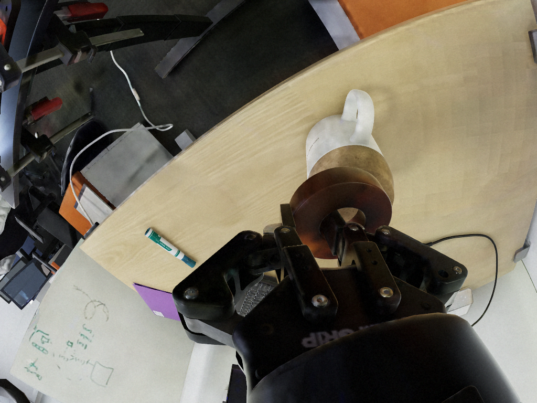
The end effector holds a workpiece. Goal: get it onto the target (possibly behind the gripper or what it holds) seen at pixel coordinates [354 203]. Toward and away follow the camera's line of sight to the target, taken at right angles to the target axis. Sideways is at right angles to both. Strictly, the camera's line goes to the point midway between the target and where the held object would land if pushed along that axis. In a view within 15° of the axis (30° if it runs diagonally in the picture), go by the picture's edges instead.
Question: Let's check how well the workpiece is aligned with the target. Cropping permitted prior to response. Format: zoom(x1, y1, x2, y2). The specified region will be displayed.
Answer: zoom(230, 110, 460, 340)
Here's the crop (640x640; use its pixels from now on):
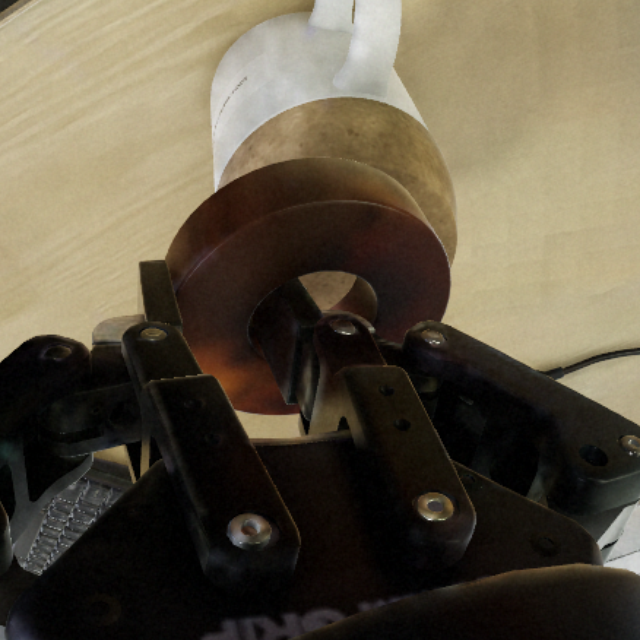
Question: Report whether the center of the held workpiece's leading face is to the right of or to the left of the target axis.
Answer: left
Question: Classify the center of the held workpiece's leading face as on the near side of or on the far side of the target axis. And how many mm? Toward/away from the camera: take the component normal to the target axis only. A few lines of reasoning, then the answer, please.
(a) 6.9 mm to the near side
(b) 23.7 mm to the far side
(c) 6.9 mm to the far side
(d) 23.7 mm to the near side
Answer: Leading end at (297,275), target at (347,260)
Gap along the axis ≈ 28.1 mm
Pushed straight on, it lands at (288,213)
Its miss has a component of 58.4 px to the near side
Scale that way ≈ 2.46 px/mm
Offset = 58.4 / 2.46 = 23.7 mm
Answer: d
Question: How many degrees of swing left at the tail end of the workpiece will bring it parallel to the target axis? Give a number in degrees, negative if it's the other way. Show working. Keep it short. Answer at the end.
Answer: Leading end at (297,275)
10 mm back along its center line: (306,300)
If it were straight, that would be at (301,300)
The difference has a component of 5.0 px right
At about 3.79 px/mm, that's 5.0 / 3.79 = 1.3 mm
Its tail end leans asin(1.3 / 10) = 7° that way, so its leading end points left
Answer: 7
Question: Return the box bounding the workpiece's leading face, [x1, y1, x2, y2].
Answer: [159, 154, 426, 367]
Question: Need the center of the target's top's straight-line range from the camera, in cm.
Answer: 21.9 cm
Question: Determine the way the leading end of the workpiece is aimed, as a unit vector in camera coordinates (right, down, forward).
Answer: [-0.01, -0.63, 0.78]
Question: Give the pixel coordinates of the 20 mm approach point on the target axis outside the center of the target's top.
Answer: (357,303)
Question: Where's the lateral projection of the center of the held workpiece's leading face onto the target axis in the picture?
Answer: (361,323)
